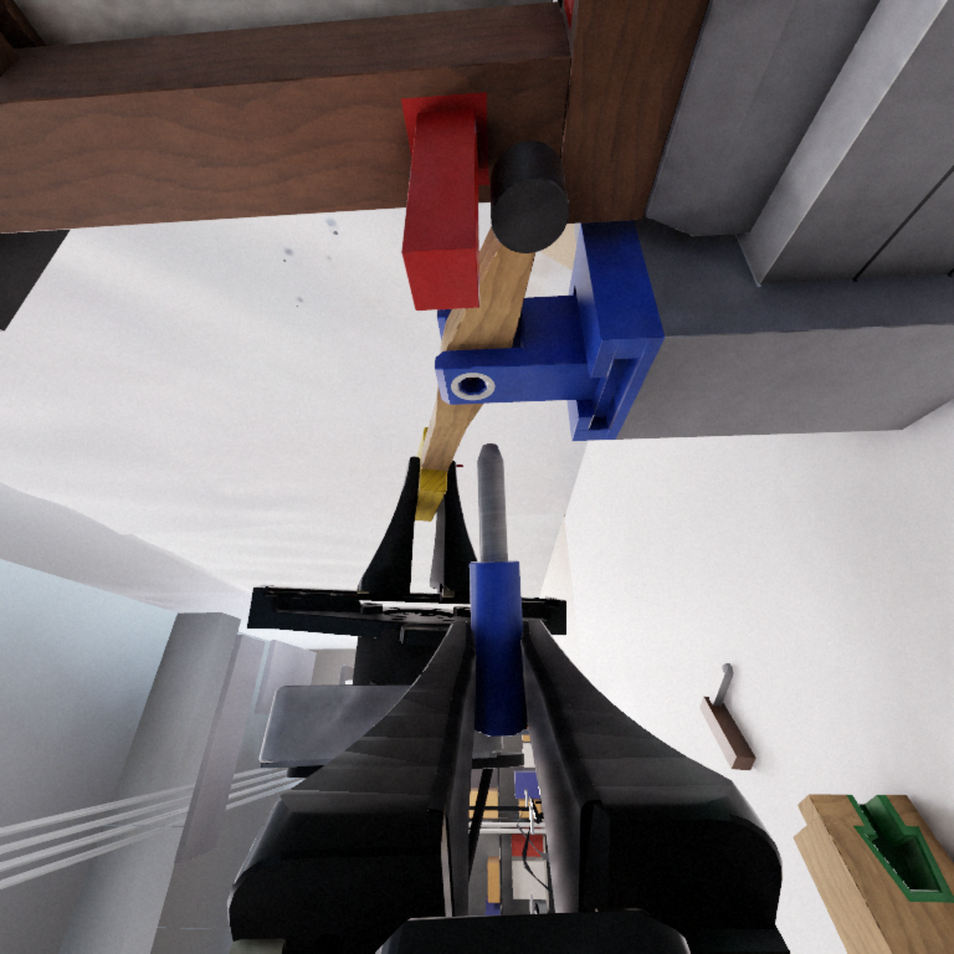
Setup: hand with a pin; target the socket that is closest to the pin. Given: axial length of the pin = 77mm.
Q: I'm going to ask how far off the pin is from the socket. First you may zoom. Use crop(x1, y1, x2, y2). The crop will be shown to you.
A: crop(380, 290, 660, 570)
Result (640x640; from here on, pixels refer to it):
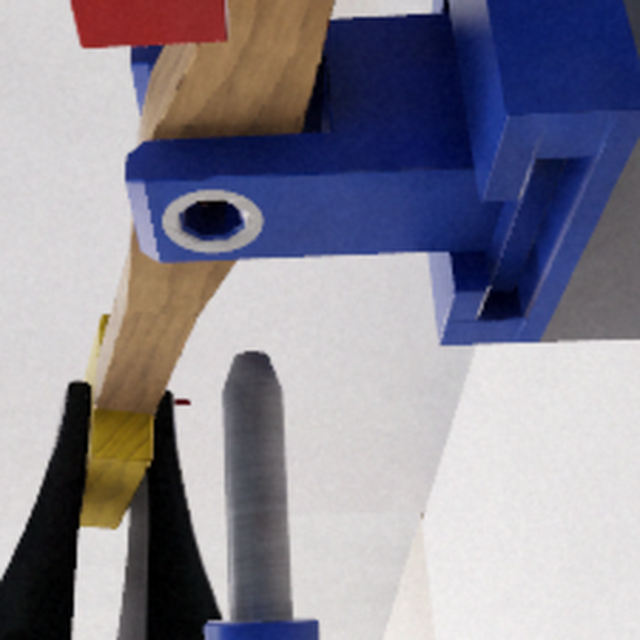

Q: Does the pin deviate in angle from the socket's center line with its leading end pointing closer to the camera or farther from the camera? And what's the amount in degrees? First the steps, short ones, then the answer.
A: If it were straight, the pin would be seen about 60° from end-on
It's seen about 76° from end-on
Its tail end leans 76 - 60 = 16° farther from the camera, so its leading end points closer to the camera
Final answer: closer, 16°

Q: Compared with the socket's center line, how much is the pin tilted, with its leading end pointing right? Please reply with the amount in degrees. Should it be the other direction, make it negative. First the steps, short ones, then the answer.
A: Leading end at (251, 354)
30 mm back along its center line: (259, 586)
If it were straight, that would be at (259, 577)
The difference has a component of 1.8 px right
At about 8.26 px/mm, that's 1.8 / 8.26 = 0.2 mm
Its tail end leans asin(0.2 / 30) = 0° that way
Final answer: 0

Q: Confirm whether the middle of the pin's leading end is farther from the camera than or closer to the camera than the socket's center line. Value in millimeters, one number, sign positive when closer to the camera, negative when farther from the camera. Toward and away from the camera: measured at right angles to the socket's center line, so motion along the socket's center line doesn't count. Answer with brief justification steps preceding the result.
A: Leading end at (251, 354), socket at (212, 222)
Gap along the axis ≈ 26.5 mm
Pushed straight in, it lands at (245, 193)
Its miss has a component of 28.0 px closer to the camera
Scale that way ≈ 4.35 px/mm
Offset = 28.0 / 4.35 = 6.4 mm
Final answer: 6.4

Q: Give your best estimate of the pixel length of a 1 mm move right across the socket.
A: 6.7

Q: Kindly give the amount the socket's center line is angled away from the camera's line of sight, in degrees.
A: 53°

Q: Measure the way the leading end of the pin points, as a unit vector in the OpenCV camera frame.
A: [-0.03, -0.98, 0.17]

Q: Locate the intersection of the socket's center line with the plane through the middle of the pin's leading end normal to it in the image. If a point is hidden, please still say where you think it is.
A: (215, 378)
